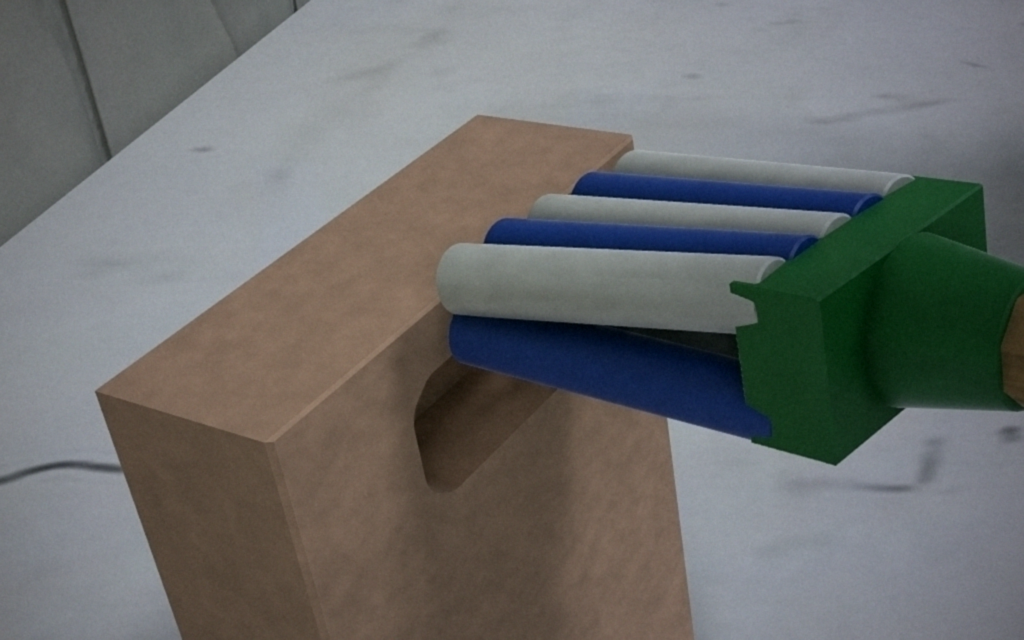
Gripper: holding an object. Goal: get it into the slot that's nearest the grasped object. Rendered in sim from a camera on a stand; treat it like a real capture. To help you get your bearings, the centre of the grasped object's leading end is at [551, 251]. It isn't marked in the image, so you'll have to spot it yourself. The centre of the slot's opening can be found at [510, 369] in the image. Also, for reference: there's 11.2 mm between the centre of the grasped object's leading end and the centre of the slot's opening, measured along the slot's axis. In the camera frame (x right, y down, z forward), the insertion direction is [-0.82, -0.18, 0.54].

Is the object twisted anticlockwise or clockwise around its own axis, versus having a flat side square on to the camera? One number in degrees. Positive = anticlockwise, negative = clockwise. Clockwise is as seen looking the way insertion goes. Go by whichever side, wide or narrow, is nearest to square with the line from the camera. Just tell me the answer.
+30
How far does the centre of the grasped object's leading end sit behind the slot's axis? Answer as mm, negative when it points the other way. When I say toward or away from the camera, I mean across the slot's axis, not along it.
-13.9
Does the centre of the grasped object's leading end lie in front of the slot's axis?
yes
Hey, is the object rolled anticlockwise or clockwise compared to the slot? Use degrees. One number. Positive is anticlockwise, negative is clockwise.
-4
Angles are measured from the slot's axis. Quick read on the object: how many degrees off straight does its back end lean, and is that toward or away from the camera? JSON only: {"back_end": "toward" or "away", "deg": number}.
{"back_end": "toward", "deg": 11}
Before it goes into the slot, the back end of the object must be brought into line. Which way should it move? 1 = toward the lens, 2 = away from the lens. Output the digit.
2
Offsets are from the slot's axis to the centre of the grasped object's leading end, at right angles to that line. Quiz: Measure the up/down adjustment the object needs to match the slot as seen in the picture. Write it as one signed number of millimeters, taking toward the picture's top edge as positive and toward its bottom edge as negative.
-16.8 mm
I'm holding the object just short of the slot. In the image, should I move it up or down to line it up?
down
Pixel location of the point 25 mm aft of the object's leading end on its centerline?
[702, 280]
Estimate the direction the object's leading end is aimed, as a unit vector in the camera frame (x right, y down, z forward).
[-0.70, -0.17, 0.69]
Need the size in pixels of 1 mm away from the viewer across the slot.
3.8
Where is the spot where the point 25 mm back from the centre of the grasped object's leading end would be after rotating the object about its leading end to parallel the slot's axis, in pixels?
[723, 283]
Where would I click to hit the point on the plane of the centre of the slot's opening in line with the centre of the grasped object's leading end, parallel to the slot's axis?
[481, 238]
